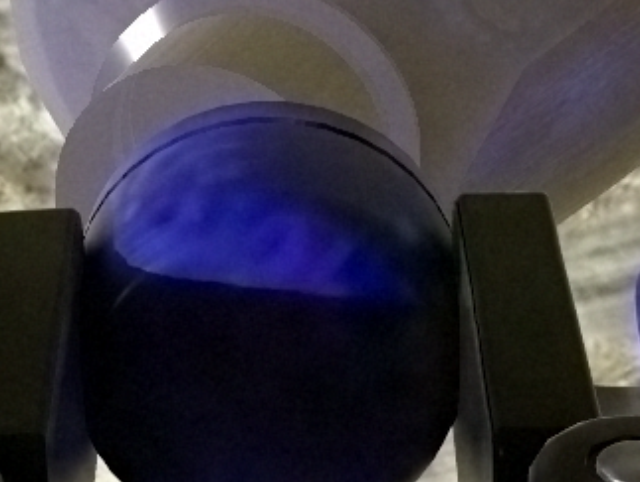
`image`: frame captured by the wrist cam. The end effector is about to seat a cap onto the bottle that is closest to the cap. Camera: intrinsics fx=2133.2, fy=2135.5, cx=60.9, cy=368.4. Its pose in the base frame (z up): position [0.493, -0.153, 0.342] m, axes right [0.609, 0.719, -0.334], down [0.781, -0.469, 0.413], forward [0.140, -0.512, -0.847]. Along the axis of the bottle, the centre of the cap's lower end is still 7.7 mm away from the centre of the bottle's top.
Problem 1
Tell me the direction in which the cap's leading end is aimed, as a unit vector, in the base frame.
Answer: [-0.22, -0.14, -0.97]
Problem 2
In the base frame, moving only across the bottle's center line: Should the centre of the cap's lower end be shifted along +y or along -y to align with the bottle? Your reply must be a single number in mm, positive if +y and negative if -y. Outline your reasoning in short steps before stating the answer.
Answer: Move right ≈ -8.3 mm, along [0.65, 0.76, 0.00]
Move down in the image ≈ -1.5 mm, along [0.76, -0.65, 0.00]
y: -8.3 × 0.76 + -1.5 × -0.65 = -5.3 mm
Answer: -5.3
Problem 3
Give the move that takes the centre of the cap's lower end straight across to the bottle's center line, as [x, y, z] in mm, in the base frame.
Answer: [-6.5, -5.4, 0.0]
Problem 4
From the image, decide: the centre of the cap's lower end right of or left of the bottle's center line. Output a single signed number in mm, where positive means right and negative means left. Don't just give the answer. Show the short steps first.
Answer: Leading end at (267, 272), bottle at (196, 210)
Gap along the axis ≈ 7.7 mm
Pushed straight on, it lands at (290, 238)
Its miss has a component of 94.9 px right
Scale that way ≈ 11.44 px/mm
Offset = 94.9 / 11.44 = 8.3 mm
Answer: 8.3
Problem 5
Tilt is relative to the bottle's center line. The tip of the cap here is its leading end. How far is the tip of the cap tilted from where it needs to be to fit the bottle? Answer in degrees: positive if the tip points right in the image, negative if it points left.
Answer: -14°
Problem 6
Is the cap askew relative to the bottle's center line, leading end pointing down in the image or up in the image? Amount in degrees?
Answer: 5 degrees up
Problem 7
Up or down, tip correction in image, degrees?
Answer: Down 5°
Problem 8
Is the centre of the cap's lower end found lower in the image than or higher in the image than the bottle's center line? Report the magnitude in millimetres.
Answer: 1.5 mm lower
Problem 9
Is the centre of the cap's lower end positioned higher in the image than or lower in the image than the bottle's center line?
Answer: lower
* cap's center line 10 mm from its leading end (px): (266, 333)
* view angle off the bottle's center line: 26 degrees
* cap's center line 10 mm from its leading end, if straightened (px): (234, 320)
